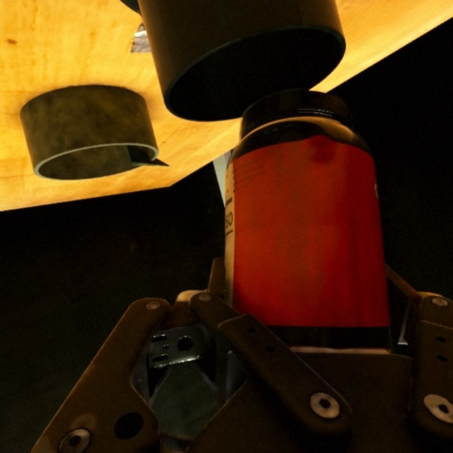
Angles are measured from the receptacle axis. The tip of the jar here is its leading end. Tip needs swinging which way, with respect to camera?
Toward the camera.
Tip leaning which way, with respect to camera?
Away from the camera.
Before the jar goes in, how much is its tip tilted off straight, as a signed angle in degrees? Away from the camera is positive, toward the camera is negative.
+18°
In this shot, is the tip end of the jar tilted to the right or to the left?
It's tilted to the right.
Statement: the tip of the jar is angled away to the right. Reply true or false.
true
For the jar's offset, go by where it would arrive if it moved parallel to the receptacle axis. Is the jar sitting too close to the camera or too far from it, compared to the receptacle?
Too far
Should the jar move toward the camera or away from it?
toward
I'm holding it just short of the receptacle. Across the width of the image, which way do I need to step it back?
To the left.
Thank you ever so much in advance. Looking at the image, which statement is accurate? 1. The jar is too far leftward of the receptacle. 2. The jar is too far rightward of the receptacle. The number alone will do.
2
